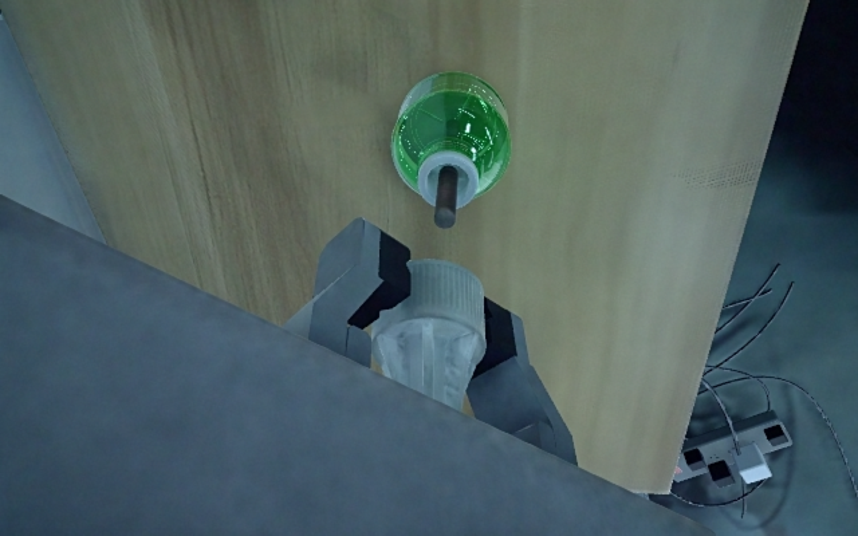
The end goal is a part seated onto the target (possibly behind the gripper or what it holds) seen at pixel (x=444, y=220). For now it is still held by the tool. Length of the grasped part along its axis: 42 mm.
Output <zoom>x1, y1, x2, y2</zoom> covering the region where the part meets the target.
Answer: <zoom>270, 140, 570, 440</zoom>
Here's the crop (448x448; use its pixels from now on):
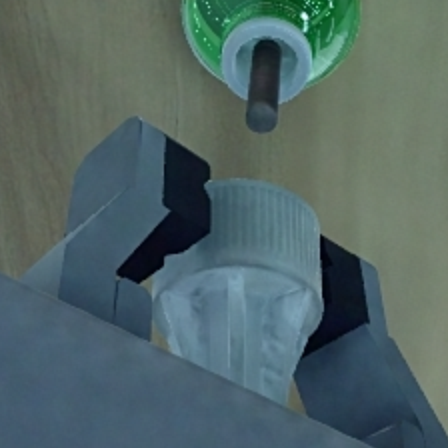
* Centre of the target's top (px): (261, 120)
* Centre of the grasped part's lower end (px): (236, 232)
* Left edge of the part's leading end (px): (152, 229)
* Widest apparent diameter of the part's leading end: 166 px
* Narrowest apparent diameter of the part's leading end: 106 px
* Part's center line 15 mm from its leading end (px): (237, 303)
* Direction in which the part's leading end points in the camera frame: [-0.01, -0.74, 0.67]
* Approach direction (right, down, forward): [0.07, -0.58, 0.81]
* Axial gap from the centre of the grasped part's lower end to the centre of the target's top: 37.8 mm
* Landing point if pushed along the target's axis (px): (248, 120)
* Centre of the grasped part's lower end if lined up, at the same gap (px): (251, 233)

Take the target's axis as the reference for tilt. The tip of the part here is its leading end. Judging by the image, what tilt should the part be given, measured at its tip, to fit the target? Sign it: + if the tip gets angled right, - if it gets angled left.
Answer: 5°

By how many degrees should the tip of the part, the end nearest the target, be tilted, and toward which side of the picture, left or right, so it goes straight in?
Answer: 5° to the right

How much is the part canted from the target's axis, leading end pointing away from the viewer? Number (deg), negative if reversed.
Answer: -12

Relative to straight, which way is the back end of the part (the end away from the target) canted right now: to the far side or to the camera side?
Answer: Far side
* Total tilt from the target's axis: 13 degrees
